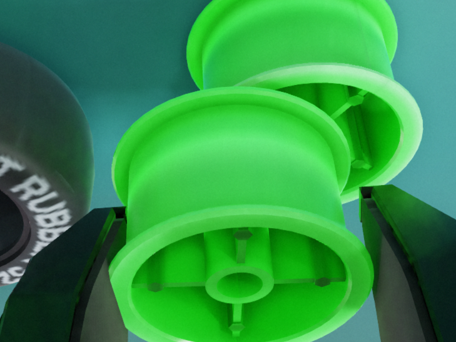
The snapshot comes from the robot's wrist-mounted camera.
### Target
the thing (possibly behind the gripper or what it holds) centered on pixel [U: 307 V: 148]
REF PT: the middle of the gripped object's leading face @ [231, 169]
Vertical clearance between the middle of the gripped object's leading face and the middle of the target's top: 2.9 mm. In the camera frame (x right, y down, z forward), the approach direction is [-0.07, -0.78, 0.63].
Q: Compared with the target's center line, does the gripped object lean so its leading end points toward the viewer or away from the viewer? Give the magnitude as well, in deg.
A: 4.0° away
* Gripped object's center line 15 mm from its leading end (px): [237, 257]
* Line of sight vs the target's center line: 52.7°
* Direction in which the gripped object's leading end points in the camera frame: [-0.06, -0.73, 0.68]
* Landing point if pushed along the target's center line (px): [230, 154]
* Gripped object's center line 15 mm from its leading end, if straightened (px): [238, 261]
